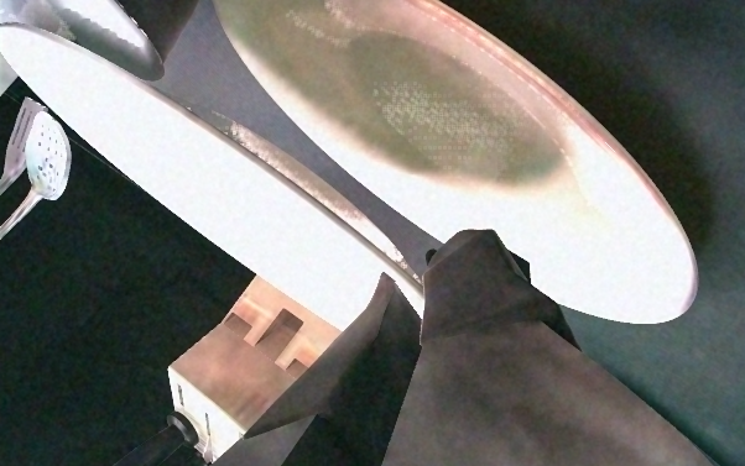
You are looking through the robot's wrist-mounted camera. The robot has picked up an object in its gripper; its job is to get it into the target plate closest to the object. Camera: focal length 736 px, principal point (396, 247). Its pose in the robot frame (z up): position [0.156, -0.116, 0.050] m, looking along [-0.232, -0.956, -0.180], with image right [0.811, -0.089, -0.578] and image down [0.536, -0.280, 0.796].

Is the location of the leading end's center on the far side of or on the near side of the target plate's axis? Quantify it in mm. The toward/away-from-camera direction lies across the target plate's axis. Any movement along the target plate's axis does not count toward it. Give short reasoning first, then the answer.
Leading end at (292, 199), target plate at (433, 163)
Gap along the axis ≈ 20.5 mm
Pushed straight in, it lands at (362, 108)
Its miss has a component of 0.5 px to the near side
Scale that way ≈ 1.69 px/mm
Offset = 0.5 / 1.69 = 0.3 mm
So: 0.3 mm to the near side

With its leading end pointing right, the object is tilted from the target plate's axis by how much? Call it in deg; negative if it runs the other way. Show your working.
Leading end at (292, 199)
10 mm back along its center line: (257, 246)
If it were straight, that would be at (256, 245)
The difference has a component of 1.0 px right
At about 5.98 px/mm, that's 1.0 / 5.98 = 0.2 mm
Its tail end leans asin(0.2 / 10) = 1° that way, so its leading end points left
So: -1

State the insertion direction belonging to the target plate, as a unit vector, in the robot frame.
[0.00, 0.00, -1.00]

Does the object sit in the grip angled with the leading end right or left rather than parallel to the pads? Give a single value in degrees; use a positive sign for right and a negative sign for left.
43

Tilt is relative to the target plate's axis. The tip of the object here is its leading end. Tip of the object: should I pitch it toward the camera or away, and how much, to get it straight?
Toward, 3°

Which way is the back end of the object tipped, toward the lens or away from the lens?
Toward the lens

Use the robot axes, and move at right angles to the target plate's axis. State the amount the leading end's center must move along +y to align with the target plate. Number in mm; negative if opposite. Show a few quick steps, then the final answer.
Move right ≈ 16.0 mm, along [0.95, -0.32, 0.00]
Move to the far side ≈ 0.3 mm, along [-0.32, -0.95, 0.00]
y: 16.0 × -0.32 + 0.3 × -0.95 = -5.4 mm
So: -5.4

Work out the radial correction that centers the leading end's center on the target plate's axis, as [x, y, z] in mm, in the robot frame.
[15.0, -5.4, 0.0]
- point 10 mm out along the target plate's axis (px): (401, 207)
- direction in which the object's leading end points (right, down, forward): [0.56, -0.80, 0.23]
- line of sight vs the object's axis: 79 degrees
